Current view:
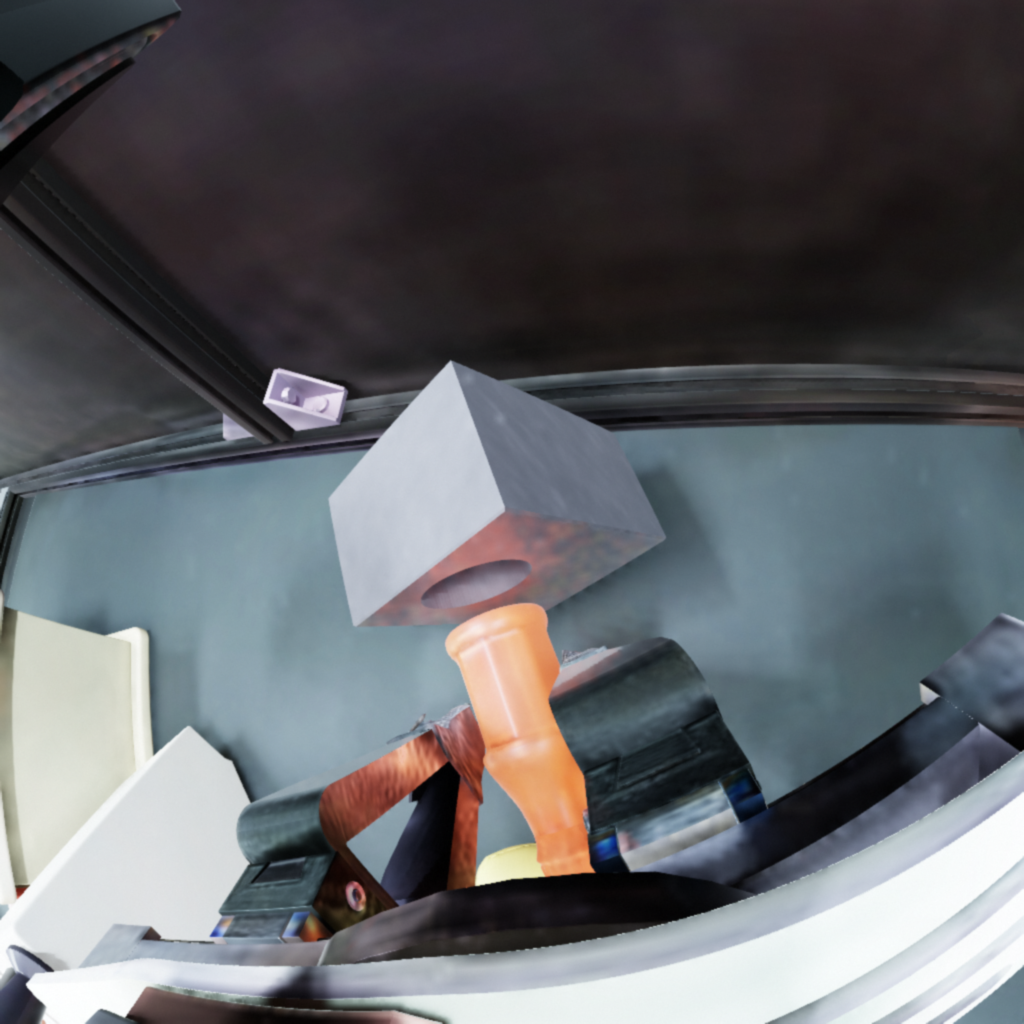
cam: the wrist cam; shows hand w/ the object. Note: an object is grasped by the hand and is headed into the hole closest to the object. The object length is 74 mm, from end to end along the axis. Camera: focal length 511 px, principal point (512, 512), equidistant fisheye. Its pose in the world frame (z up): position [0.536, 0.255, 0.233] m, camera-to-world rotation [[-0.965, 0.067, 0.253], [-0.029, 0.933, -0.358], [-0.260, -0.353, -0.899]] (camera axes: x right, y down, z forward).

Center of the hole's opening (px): (476, 586)
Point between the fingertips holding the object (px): (523, 693)
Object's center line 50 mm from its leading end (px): (554, 789)
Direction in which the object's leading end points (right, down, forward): [-0.33, -0.82, 0.47]
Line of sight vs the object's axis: 73°
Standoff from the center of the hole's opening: 9 mm
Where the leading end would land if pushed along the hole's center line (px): (484, 595)
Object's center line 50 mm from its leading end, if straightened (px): (551, 790)
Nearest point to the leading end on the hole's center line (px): (486, 616)
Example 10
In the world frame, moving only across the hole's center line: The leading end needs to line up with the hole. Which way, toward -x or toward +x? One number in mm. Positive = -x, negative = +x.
1
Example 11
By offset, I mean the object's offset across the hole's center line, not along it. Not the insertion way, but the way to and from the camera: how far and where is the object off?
11 mm too far from the camera
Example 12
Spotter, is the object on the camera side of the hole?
No
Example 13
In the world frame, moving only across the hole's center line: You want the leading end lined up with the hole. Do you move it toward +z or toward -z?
+z
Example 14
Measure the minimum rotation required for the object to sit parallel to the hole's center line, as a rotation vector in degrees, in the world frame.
[-3, -1, -2]
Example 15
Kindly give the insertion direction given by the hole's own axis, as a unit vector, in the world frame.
[0.36, -0.93, 0.00]
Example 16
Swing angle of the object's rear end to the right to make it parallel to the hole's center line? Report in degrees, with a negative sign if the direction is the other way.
-1
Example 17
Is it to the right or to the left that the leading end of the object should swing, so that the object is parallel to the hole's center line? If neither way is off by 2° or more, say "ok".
ok
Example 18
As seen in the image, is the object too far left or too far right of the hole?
Too far right
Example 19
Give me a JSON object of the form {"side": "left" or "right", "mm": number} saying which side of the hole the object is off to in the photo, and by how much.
{"side": "right", "mm": 1}
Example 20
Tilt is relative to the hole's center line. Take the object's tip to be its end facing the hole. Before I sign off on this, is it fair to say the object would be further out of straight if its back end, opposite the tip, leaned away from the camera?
No
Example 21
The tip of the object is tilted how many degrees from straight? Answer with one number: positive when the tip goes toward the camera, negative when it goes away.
-3°
